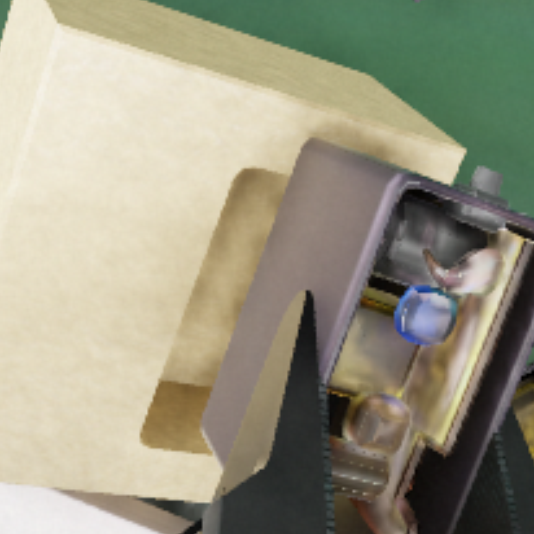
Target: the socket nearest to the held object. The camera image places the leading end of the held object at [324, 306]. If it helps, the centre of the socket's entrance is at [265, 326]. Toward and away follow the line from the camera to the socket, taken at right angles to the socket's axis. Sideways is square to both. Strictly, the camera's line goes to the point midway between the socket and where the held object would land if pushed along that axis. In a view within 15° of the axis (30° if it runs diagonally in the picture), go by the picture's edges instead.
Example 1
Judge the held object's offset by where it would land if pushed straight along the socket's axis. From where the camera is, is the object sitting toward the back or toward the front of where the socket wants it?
front
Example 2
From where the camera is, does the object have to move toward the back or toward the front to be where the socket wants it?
back
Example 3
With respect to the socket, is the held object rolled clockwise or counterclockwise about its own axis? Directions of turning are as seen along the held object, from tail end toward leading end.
clockwise
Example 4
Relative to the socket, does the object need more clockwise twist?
No.
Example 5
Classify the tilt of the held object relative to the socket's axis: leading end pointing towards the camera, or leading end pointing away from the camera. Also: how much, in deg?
13° away
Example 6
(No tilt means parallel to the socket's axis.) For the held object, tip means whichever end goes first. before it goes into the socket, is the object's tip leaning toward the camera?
no
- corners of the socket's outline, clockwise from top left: [239, 162], [397, 204], [286, 464], [134, 446]
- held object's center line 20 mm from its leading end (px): [366, 343]
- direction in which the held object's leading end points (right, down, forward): [-0.33, -0.23, 0.92]
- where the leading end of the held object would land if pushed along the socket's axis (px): [306, 282]
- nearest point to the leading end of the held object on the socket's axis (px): [280, 352]
